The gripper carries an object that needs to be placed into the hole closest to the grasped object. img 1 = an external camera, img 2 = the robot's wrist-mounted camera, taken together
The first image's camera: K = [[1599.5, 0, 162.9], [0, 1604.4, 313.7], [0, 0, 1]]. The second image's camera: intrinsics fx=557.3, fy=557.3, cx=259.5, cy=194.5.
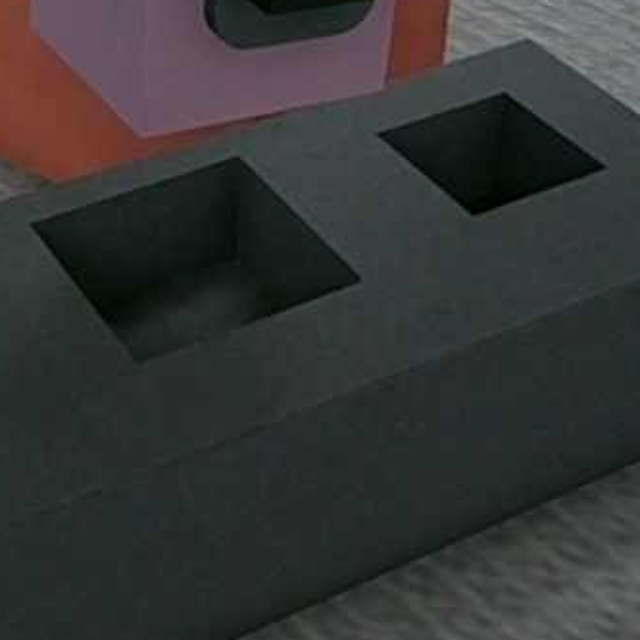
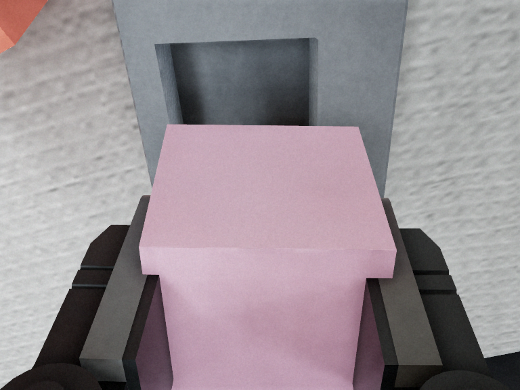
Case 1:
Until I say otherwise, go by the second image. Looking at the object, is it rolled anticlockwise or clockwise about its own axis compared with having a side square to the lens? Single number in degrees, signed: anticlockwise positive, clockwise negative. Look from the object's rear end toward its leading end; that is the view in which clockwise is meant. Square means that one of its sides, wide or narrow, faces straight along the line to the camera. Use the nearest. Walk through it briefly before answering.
Across its leading end, its midline runs from (177, 204) to (353, 204)
Square to the camera, that would run from (176, 201) to (353, 207)
So it's rolled about 2° anticlockwise
Answer: 2

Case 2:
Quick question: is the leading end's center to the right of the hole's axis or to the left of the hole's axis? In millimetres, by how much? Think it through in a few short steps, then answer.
Leading end at (264, 204), hole at (242, 111)
Gap along the axis ≈ 34.9 mm
Pushed straight in, it lands at (259, 113)
Its miss has a component of 17.5 px to the right
Scale that way ≈ 4.05 px/mm
Offset = 17.5 / 4.05 = 4.3 mm
Answer: Right, 4.3 mm

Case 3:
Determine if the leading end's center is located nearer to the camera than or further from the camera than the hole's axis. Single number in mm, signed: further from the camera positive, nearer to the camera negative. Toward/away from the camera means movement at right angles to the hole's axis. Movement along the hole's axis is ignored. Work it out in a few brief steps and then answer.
The second image: leading end at (264, 204), hole at (242, 111)
The first image: leading end at (203, 57), hole at (192, 250)
Let g be the gap along the axis, d the offset away from the second image's camera, and s the offset to the right in the second image
s ≈ 4.3 mm
In the second image it looks 18.2 mm out along the axis: 0.51 g + 0.86 d - 0.03 s = 18.2
In the first image it looks 25.4 mm out along the axis: 0.8 g - 0.28 d - 0.53 s = 25.4
Solving: g = 34.8 mm, d = 0.7 mm
Answer: 0.7

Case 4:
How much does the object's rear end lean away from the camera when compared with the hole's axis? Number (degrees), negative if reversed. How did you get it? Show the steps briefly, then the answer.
If it were straight, the object would be seen about 40° from end-on
It's seen about 35° from end-on
Its rear end leans 40 - 35 = 5° nearer to the camera, so its leading end points further from the camera
Answer: -5

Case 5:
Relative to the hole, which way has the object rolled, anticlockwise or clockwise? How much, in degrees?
Clockwise, 2°

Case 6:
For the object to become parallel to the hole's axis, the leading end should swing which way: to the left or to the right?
Left

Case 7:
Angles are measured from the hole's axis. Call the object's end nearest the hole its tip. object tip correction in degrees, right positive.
-3

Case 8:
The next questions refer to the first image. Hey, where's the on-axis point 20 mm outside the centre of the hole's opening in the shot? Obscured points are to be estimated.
(192, 136)

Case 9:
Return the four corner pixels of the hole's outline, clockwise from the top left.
(24, 223), (238, 155), (368, 280), (138, 363)

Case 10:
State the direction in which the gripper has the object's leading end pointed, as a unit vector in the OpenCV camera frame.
[-0.05, 0.83, 0.56]

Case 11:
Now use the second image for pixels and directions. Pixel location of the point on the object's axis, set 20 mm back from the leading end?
(262, 272)

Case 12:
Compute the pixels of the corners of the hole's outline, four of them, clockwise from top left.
(154, 44), (319, 34), (316, 168), (177, 176)

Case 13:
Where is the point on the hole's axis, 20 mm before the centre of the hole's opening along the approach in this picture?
(242, 159)

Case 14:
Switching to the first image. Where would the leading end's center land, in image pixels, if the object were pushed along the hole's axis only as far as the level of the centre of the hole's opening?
(202, 267)

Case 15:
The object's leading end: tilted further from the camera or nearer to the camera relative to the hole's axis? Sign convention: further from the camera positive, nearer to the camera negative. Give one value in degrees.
-5
